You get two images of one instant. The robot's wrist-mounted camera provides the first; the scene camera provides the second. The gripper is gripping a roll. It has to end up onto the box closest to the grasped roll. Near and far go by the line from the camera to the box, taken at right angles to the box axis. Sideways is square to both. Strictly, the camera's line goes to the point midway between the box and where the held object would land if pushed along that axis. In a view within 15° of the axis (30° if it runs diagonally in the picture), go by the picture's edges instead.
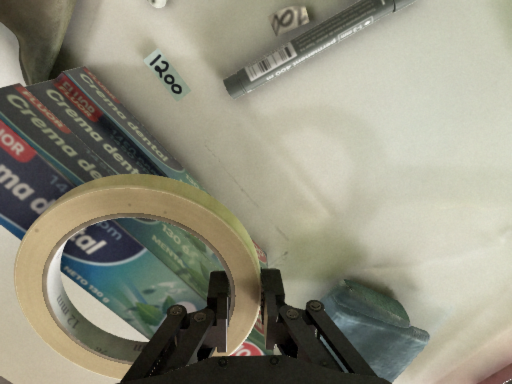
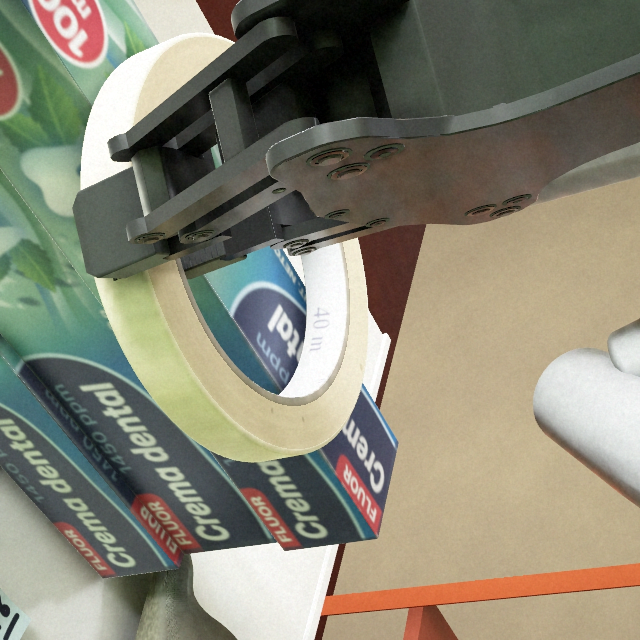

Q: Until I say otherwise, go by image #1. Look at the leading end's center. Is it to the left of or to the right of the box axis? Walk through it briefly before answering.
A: Leading end at (147, 278), box at (120, 274)
Gap along the axis ≈ 1.3 mm
Pushed straight on, it lands at (148, 277)
Its miss has a component of 26.3 px to the right
Scale that way ≈ 2.19 px/mm
Offset = 26.3 / 2.19 = 12.0 mm
Answer: Right

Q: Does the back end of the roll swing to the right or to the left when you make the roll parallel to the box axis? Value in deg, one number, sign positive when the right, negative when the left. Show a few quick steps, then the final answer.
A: Leading end at (147, 278)
10 mm back along its center line: (142, 292)
If it were straight, that would be at (142, 292)
The difference has a component of 0.4 px to the right
At about 2.3 px/mm, that's 0.4 / 2.3 = 0.2 mm
Its back end leans asin(0.2 / 10) = 1° that way, so its leading end points to the left
Answer: -1
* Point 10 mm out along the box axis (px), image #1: (113, 288)
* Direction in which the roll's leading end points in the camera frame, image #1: [-0.05, -0.40, 0.91]
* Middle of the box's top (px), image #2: (248, 262)
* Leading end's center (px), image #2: (225, 254)
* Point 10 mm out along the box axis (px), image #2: (280, 253)
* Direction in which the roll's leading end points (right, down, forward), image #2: [-0.86, 0.22, 0.46]
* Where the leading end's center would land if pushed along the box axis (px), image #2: (221, 255)

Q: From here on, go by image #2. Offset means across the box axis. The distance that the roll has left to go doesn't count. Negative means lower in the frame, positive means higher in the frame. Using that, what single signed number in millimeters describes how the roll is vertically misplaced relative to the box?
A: +3.7 mm

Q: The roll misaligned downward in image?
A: No
